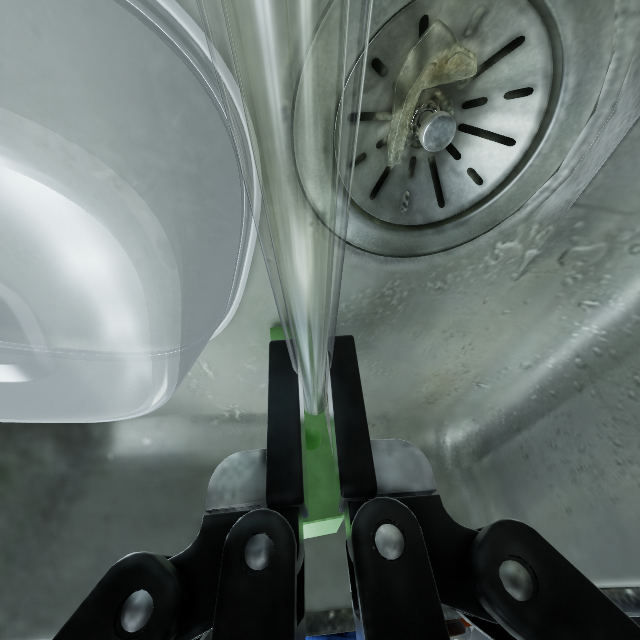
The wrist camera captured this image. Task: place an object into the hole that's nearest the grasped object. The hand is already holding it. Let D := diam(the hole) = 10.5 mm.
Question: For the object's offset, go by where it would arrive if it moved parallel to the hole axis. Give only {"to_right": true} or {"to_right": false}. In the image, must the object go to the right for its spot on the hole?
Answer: {"to_right": false}

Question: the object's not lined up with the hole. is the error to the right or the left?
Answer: to the right

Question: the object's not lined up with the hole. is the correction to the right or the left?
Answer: to the left

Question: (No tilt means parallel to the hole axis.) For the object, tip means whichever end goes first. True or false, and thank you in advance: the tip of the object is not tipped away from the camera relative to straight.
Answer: False

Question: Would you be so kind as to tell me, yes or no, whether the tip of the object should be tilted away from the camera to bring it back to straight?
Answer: No

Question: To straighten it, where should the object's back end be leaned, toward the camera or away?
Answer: It should be leaned away from the camera.

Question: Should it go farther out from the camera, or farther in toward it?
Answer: Farther in toward the camera, 1.7 mm.

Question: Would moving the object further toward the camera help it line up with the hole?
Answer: Yes

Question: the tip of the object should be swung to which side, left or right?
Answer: left

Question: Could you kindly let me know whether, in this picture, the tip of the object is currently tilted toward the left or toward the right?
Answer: The tip is tilted toward the right.
